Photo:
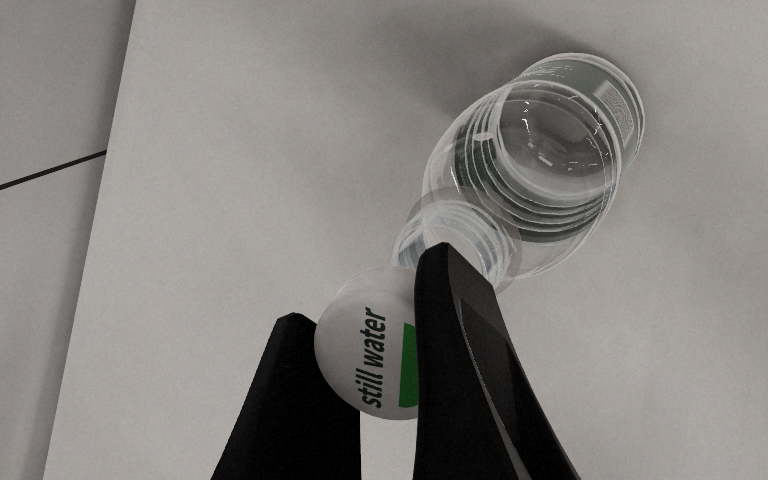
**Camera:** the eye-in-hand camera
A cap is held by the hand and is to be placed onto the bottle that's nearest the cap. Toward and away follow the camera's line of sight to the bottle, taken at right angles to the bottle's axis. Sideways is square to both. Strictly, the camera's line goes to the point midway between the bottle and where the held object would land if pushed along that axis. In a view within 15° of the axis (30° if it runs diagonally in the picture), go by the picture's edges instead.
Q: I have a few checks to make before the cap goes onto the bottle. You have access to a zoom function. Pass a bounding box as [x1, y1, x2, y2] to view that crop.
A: [250, 150, 550, 450]
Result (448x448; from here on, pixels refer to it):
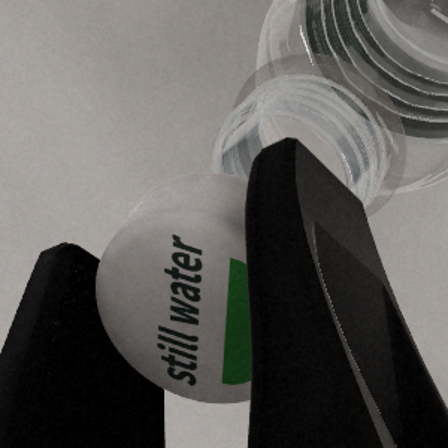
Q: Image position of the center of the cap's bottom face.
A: [222, 269]
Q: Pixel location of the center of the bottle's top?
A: [279, 181]
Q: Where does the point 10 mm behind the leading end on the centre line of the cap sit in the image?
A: [201, 306]
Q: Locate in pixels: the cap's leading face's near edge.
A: [284, 199]
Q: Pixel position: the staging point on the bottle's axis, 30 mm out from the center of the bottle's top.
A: [203, 266]
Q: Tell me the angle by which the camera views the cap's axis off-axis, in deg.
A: 36°
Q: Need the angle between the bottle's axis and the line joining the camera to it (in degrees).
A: 32°
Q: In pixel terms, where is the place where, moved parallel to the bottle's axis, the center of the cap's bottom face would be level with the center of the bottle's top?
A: [277, 206]
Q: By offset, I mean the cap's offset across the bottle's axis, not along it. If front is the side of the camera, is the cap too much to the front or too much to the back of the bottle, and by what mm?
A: Too much to the back, 4 mm.
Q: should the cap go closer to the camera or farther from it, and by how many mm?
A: closer to the camera, 4 mm
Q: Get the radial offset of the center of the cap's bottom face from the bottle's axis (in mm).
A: 5 mm
